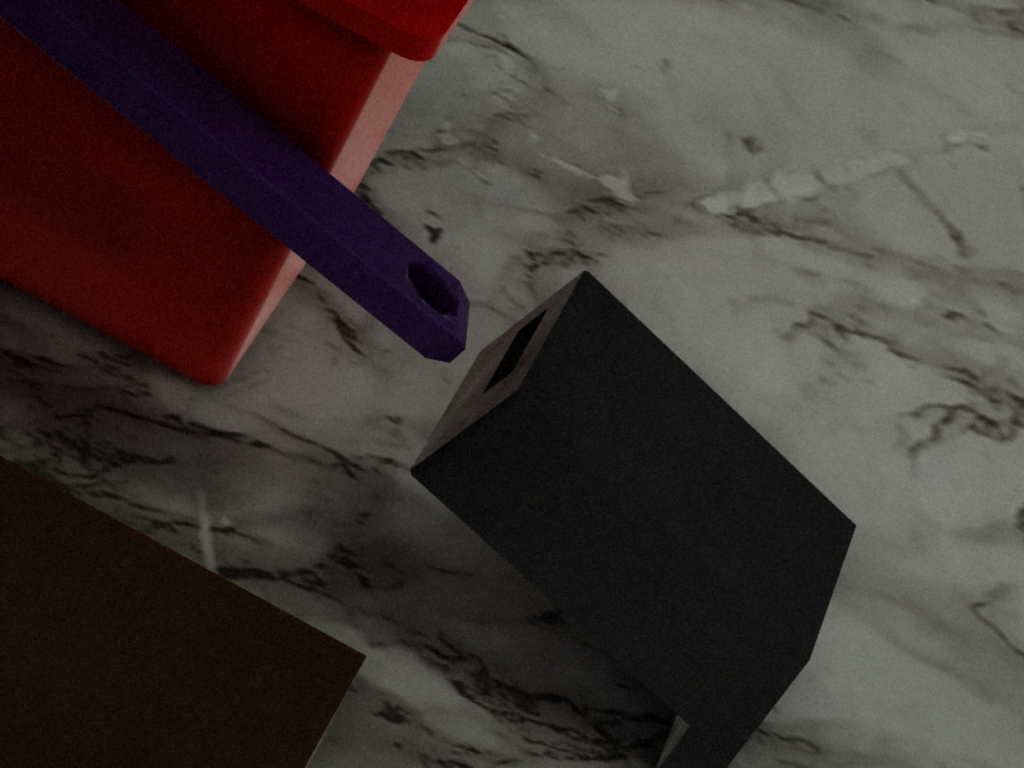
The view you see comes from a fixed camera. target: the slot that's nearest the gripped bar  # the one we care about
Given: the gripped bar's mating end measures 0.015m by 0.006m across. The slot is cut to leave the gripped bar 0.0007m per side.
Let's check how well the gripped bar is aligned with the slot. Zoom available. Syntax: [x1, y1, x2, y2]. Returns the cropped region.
[170, 80, 600, 510]
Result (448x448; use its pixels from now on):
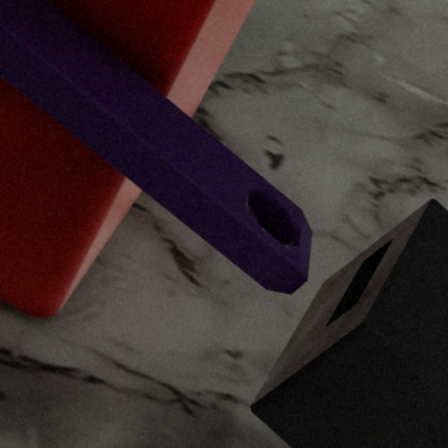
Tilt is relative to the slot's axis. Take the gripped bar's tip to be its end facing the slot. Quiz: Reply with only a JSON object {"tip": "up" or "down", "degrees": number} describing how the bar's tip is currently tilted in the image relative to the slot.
{"tip": "up", "degrees": 3}
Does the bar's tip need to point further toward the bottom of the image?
Yes
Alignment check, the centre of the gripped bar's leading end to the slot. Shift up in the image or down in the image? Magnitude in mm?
up, 4 mm
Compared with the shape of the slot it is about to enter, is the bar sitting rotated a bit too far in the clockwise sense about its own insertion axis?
No
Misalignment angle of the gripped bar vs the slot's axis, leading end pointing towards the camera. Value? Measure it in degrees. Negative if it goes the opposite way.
-9
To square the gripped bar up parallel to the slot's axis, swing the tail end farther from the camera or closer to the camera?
farther
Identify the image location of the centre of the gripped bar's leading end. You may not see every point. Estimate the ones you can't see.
(302,263)
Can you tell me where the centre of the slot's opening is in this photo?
(359,282)
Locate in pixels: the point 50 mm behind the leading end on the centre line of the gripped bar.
(26,39)
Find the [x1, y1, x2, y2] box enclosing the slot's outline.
[324, 237, 394, 328]
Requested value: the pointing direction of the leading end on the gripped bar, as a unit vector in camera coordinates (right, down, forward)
[0.72, 0.59, 0.36]
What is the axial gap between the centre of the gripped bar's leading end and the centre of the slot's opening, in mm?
8 mm
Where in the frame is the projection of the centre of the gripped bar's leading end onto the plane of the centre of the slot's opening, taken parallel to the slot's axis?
(342,301)
